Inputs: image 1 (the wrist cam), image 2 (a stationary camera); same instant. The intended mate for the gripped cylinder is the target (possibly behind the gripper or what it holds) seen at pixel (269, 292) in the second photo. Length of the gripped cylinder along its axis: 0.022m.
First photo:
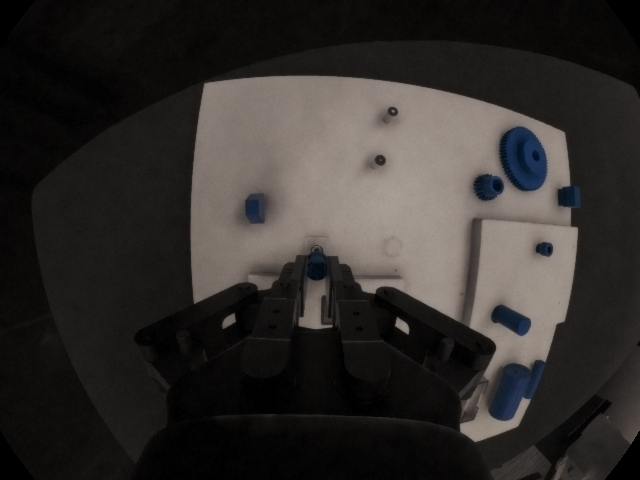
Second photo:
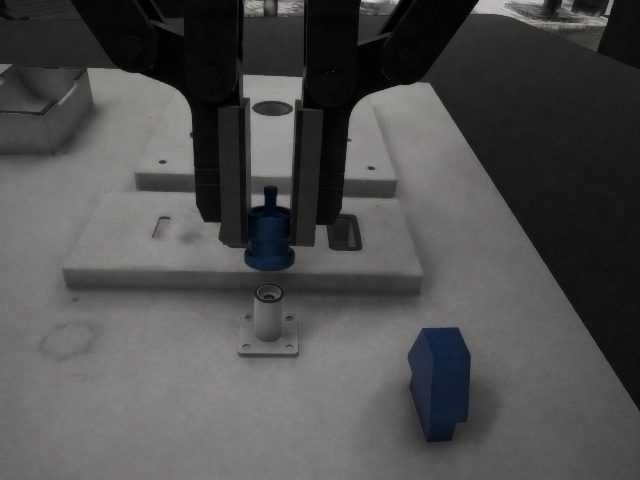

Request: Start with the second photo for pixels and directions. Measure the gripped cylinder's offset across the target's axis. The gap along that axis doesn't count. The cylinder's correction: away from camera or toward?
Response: Toward the camera.
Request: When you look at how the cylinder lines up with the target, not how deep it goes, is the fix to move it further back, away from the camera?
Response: No
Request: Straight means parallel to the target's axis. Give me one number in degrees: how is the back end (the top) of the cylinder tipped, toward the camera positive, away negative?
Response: -14°
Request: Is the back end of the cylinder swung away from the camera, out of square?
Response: Yes
